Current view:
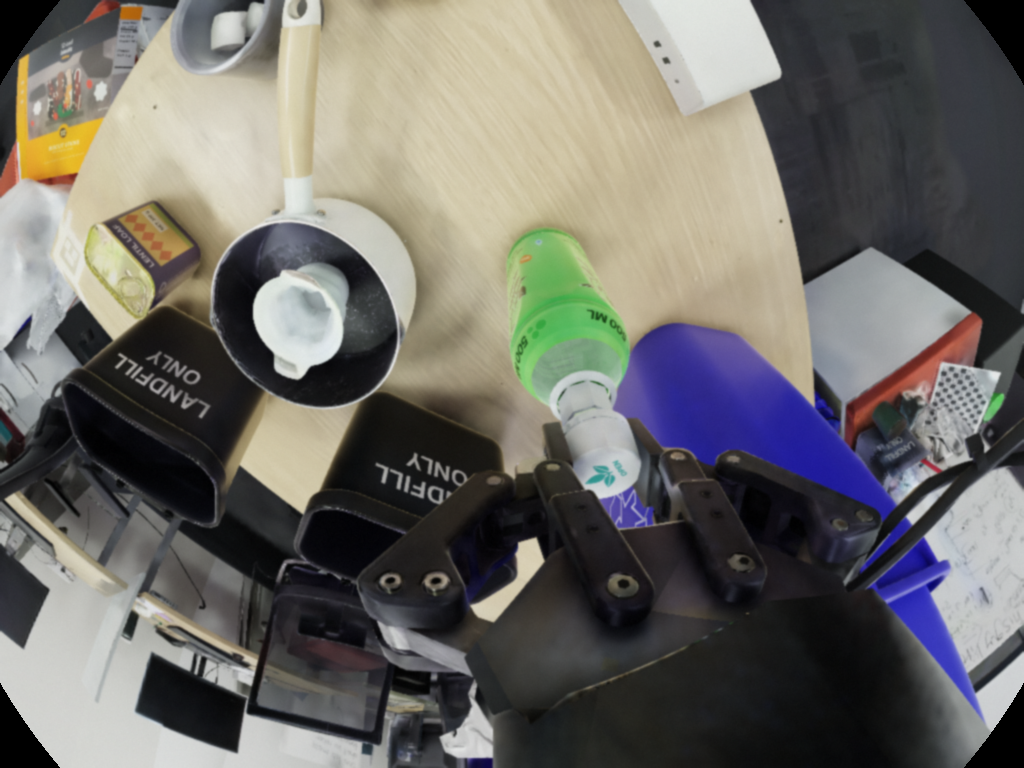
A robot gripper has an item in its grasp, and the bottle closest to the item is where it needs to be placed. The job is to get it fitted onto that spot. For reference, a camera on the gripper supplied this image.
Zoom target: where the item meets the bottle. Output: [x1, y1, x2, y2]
[520, 340, 670, 490]
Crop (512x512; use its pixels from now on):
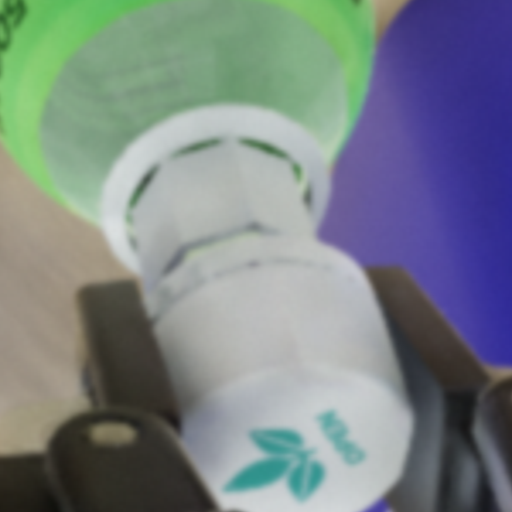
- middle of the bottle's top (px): [240, 297]
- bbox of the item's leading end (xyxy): [129, 233, 374, 414]
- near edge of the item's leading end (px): [229, 238]
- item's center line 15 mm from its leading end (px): [276, 423]
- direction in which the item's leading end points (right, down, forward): [-0.03, -0.60, 0.80]
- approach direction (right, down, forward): [-0.03, -0.60, 0.80]
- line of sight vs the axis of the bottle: 44°
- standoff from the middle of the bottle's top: 12.1 mm
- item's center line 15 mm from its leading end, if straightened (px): [275, 424]
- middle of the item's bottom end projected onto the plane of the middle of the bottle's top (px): [235, 261]
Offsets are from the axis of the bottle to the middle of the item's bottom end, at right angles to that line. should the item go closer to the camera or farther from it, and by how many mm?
farther from the camera, 6.1 mm
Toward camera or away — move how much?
6.1 mm away from the camera.
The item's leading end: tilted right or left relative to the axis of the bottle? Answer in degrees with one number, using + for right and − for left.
0
